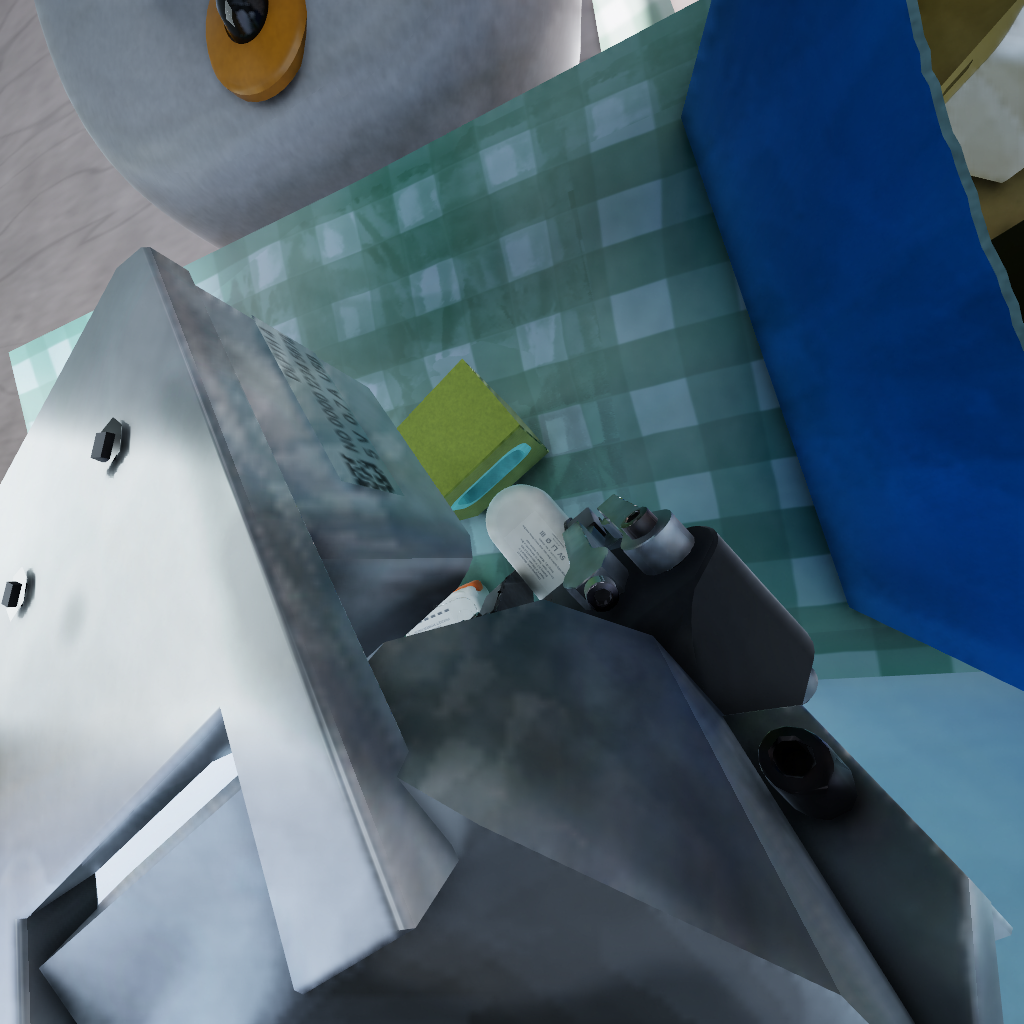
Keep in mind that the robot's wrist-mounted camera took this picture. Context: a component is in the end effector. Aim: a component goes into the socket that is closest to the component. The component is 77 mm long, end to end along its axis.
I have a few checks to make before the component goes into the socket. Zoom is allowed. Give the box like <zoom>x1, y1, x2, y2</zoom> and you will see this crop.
<zoom>400, 390, 610, 600</zoom>
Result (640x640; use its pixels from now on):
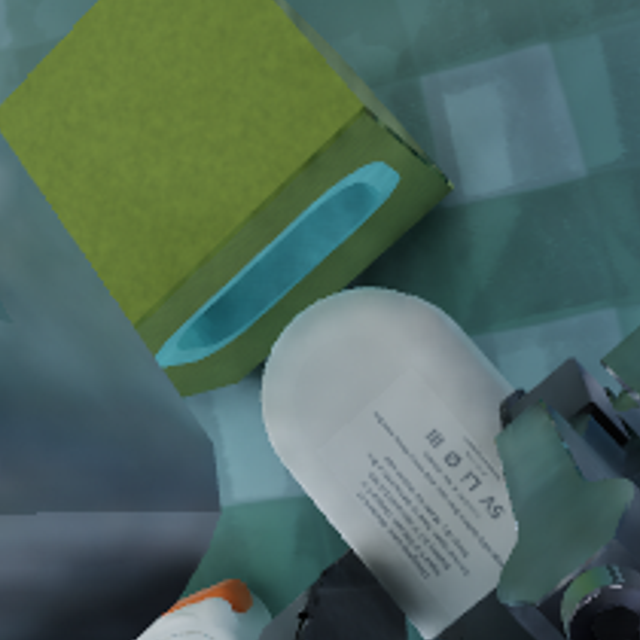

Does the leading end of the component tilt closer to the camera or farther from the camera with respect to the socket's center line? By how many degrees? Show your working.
If it were straight, the component would be seen about 81° from end-on
It's seen about 77° from end-on
Its tail end leans 81 - 77 = 4° closer to the camera, so its leading end points farther from the camera
Final answer: 4° farther

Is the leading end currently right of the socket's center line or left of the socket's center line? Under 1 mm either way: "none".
left
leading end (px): (308, 317)
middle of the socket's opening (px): (281, 269)
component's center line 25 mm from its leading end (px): (399, 426)
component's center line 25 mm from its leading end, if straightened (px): (400, 426)
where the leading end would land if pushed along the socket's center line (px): (274, 277)
